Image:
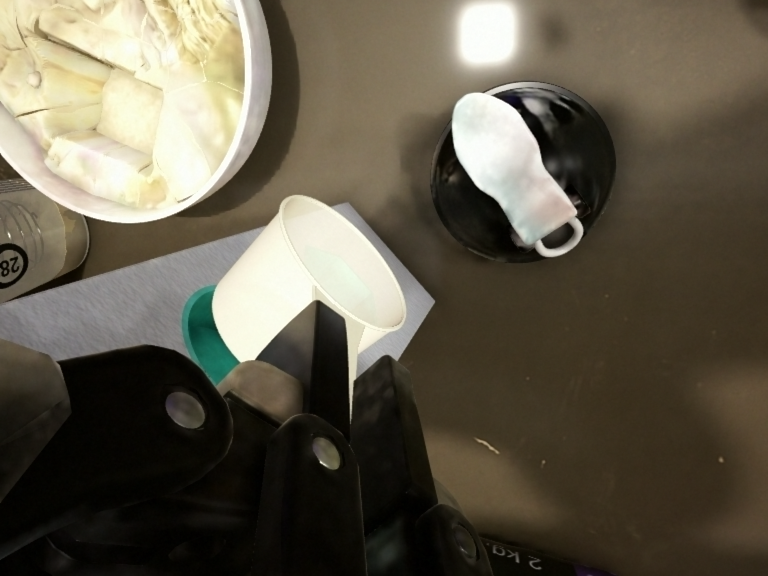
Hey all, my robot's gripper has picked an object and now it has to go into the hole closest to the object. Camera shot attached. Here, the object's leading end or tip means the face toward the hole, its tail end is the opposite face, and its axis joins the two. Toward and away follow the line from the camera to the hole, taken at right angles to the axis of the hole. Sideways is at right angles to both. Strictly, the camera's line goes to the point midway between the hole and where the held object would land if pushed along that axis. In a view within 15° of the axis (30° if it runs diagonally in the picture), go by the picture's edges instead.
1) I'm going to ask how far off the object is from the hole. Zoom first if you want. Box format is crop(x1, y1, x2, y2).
crop(90, 210, 390, 510)
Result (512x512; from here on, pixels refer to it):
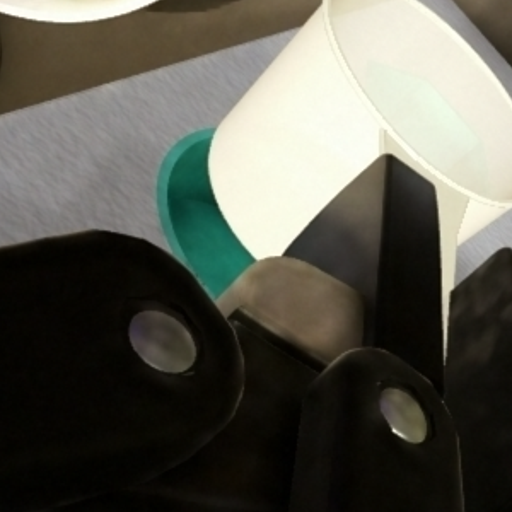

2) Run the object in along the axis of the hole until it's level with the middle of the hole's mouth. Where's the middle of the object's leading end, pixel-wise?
[285, 228]

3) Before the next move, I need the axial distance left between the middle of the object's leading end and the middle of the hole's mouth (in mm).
6.8 mm

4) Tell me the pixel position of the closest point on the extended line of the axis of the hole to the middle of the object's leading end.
[304, 213]

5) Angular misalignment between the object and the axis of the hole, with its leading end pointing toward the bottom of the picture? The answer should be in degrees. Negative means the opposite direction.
-1

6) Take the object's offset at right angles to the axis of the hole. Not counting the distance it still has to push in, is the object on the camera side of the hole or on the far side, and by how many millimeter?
On the far side, 1.9 mm.

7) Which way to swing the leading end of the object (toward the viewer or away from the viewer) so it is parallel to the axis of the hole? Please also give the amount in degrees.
Away, 1°

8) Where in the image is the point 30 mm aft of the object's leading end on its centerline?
[415, 109]

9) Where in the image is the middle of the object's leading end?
[307, 208]

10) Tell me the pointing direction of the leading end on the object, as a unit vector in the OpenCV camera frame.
[-0.71, 0.60, 0.37]

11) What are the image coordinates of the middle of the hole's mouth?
[282, 234]

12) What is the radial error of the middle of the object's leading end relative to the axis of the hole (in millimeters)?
1.9 mm
